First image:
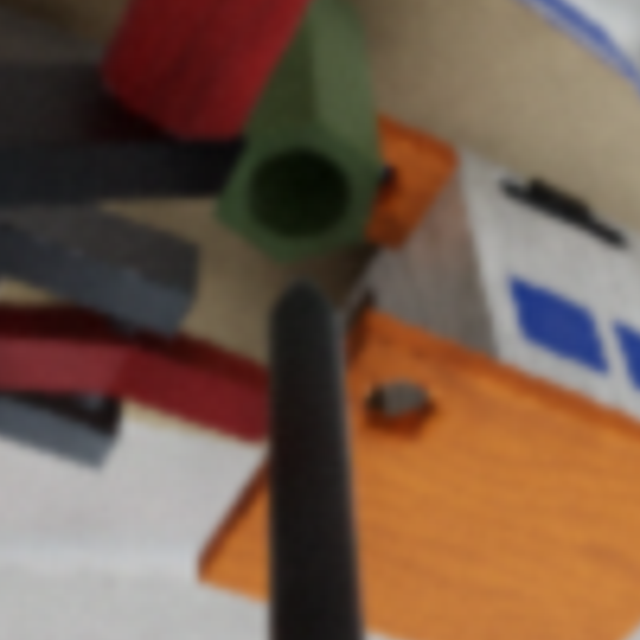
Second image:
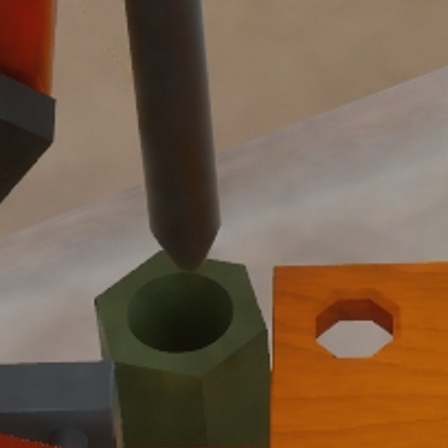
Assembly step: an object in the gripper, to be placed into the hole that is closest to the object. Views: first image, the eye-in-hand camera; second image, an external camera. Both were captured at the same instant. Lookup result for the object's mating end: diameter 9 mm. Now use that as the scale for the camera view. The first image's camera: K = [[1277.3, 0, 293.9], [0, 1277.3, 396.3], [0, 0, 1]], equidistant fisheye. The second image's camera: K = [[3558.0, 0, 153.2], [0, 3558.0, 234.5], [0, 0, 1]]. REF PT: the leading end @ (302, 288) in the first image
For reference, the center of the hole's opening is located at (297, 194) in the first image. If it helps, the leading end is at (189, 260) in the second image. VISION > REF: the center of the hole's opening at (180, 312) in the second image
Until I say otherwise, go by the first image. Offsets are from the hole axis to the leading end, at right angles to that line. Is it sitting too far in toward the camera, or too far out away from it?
Too far out away from it

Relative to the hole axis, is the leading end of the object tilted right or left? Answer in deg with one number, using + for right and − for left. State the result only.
0

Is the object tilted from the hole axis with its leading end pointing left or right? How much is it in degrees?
0°
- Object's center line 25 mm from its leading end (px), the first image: (308, 428)
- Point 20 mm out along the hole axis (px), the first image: (301, 287)
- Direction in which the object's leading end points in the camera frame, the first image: [-0.02, -0.67, 0.74]
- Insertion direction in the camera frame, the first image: [-0.02, -0.67, 0.74]
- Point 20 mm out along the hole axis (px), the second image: (168, 205)
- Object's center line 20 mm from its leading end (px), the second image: (177, 148)
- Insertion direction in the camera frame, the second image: [0.08, 0.68, 0.73]
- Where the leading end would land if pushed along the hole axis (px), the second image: (196, 335)
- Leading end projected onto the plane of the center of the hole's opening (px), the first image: (299, 224)
